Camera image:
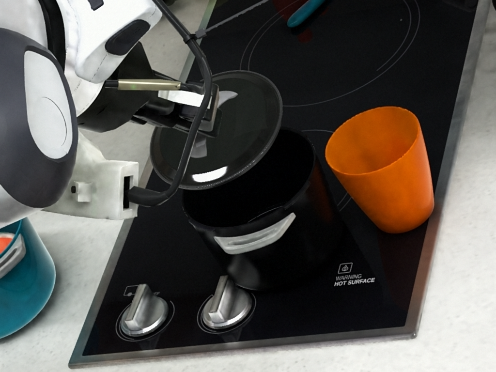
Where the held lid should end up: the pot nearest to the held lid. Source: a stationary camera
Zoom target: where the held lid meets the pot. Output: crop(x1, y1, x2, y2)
crop(100, 10, 390, 300)
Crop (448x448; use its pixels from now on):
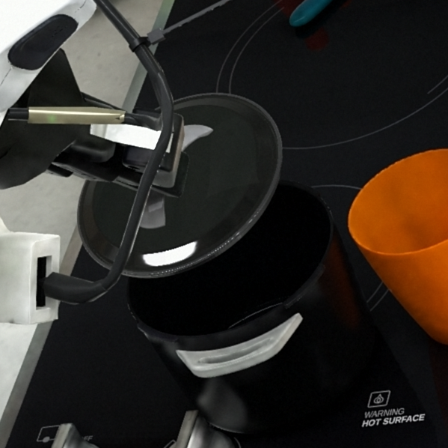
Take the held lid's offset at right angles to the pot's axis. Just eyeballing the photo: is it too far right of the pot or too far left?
It's too far left.
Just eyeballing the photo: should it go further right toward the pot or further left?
It should go further right.
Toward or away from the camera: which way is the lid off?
Toward the camera
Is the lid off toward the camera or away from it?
toward
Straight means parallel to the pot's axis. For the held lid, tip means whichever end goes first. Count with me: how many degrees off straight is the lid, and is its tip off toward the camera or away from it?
8 degrees, away from the camera.
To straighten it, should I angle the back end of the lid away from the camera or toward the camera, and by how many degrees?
Away from the camera, 8 degrees
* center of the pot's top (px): (228, 257)
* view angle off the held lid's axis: 48°
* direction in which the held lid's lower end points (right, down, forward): [0.42, 0.58, 0.70]
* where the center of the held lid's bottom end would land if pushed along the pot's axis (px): (222, 266)
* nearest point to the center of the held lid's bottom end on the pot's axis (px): (188, 179)
